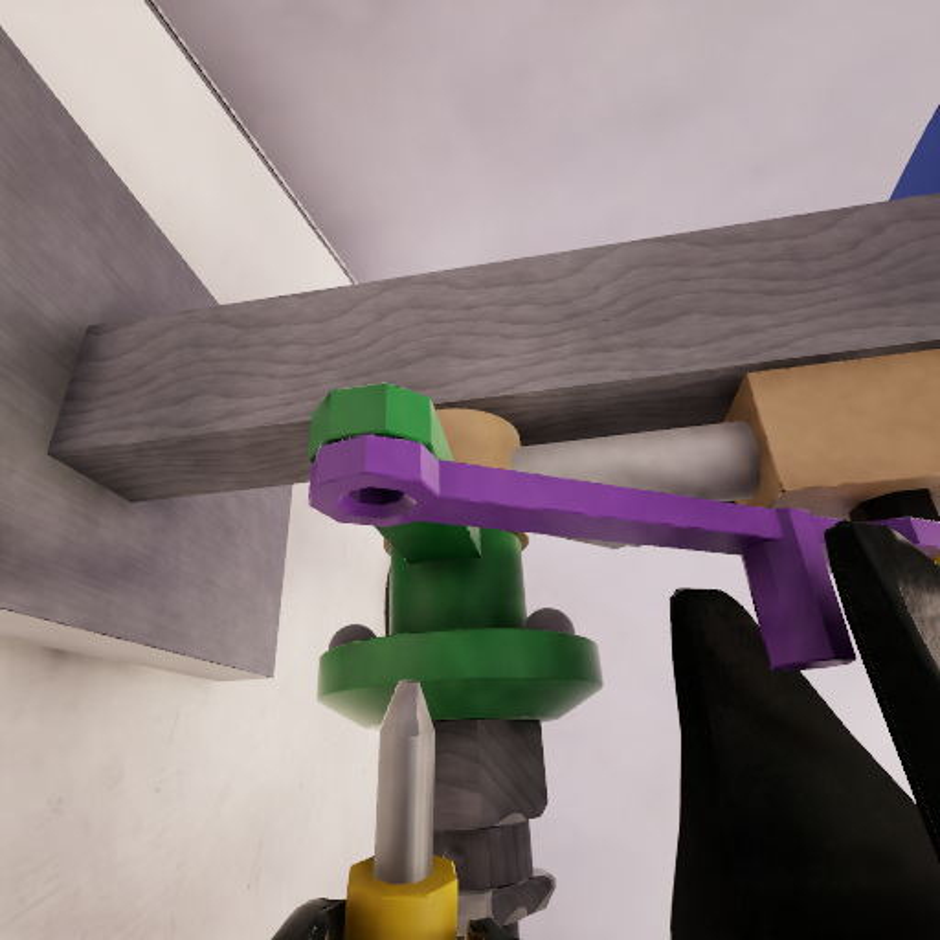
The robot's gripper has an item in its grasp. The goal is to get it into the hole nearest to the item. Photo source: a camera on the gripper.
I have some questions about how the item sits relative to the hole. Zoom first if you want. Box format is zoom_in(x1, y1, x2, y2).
zoom_in(130, 370, 700, 940)
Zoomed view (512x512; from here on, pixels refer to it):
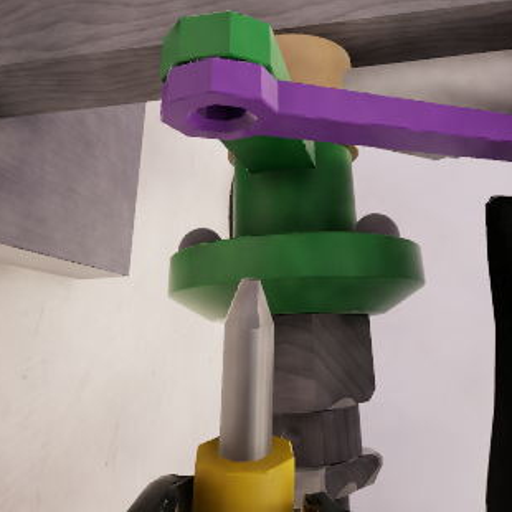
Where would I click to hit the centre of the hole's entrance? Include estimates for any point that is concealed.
[221, 118]
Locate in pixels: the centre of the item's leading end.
[250, 278]
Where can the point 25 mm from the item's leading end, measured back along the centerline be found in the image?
[244, 475]
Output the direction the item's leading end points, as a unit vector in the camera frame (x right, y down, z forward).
[0.01, -0.97, 0.25]
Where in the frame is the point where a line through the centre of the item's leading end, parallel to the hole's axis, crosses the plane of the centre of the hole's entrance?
[251, 129]
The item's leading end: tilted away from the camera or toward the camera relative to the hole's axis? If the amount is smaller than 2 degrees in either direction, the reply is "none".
toward
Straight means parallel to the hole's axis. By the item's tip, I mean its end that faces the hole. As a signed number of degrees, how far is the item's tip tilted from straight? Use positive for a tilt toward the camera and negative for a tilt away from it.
+12°
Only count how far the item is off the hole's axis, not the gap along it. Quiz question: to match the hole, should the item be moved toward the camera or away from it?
Toward it
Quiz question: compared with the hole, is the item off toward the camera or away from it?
Away from it
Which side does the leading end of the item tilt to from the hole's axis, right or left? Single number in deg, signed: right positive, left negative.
1
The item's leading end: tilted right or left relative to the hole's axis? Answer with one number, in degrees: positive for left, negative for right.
-1
